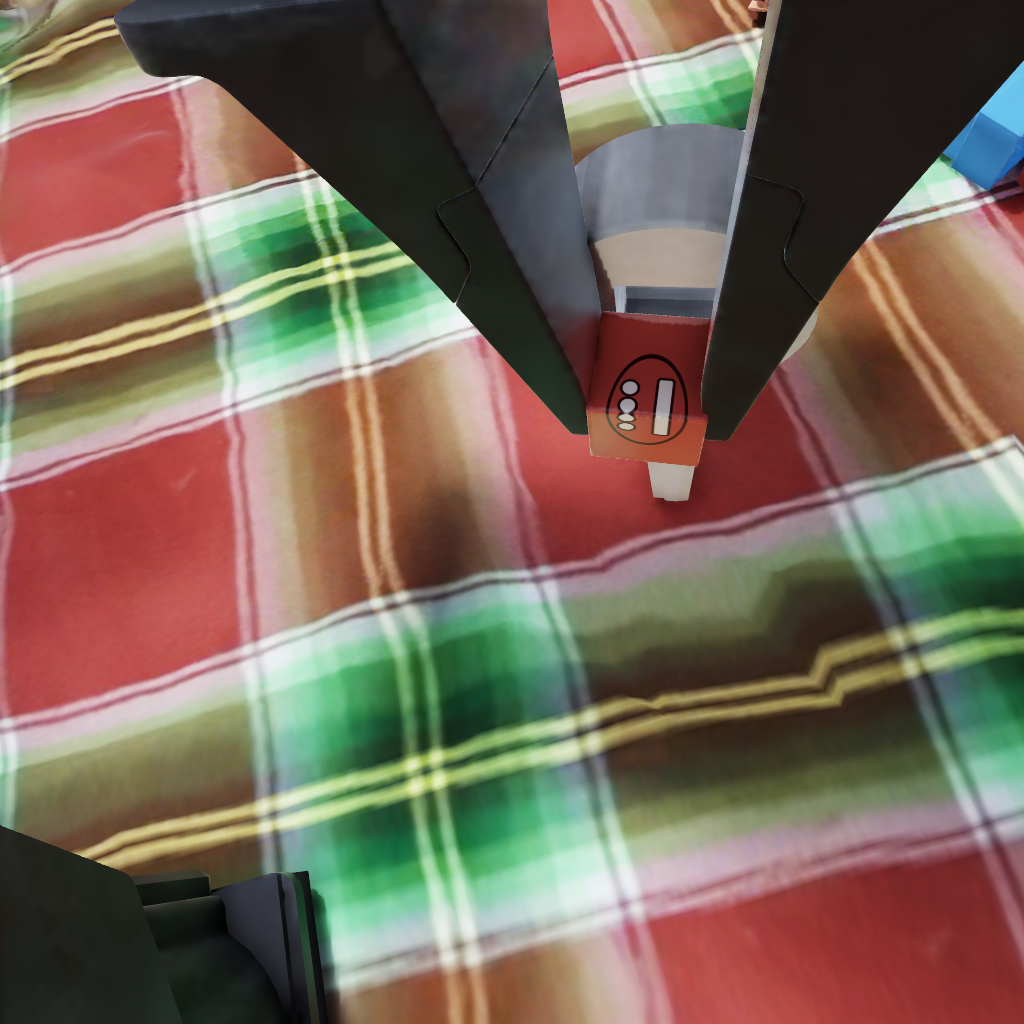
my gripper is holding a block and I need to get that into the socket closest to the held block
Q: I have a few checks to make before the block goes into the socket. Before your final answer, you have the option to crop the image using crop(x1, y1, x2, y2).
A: crop(520, 200, 810, 490)
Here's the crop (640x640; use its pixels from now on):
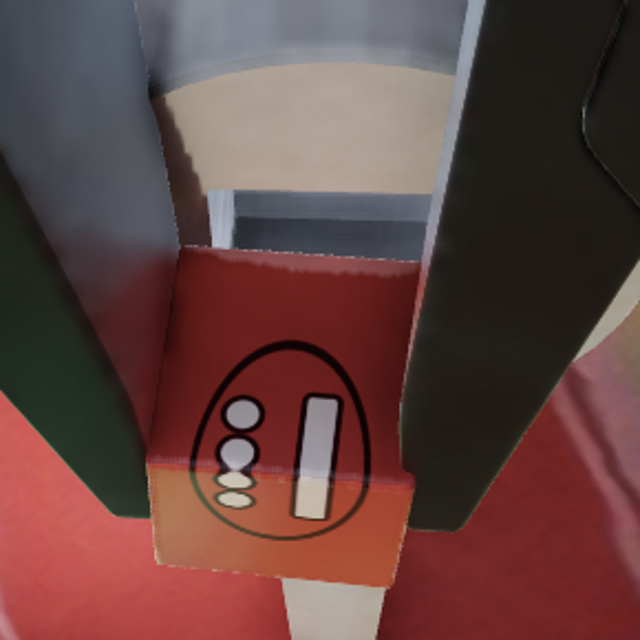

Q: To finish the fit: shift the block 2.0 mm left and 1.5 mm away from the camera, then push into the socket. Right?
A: No. That move goes the wrong way. Twist the block 3 degrees counterclockwise, as seen from its rear end. Move the block 2.0 mm right and 1.5 mm away from the camera. Then guide it straight in.

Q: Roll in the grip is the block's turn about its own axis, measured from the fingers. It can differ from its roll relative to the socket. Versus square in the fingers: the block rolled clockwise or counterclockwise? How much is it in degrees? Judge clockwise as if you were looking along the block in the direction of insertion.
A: Clockwise, 6 degrees

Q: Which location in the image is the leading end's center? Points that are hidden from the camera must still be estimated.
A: x=302, y=316

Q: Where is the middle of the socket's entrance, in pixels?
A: x=336, y=265

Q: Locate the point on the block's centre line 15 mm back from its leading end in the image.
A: x=279, y=500

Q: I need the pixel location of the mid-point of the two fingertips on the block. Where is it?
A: x=267, y=495

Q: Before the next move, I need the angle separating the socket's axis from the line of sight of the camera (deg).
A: 56 degrees

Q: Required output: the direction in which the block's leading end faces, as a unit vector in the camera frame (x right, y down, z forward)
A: [0.17, -0.93, 0.32]

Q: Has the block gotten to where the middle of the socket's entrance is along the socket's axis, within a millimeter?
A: No

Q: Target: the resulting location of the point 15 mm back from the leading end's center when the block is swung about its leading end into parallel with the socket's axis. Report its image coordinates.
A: x=281, y=499

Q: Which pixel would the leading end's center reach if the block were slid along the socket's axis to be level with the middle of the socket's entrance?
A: x=310, y=251

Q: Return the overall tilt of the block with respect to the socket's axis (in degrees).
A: 1 degree
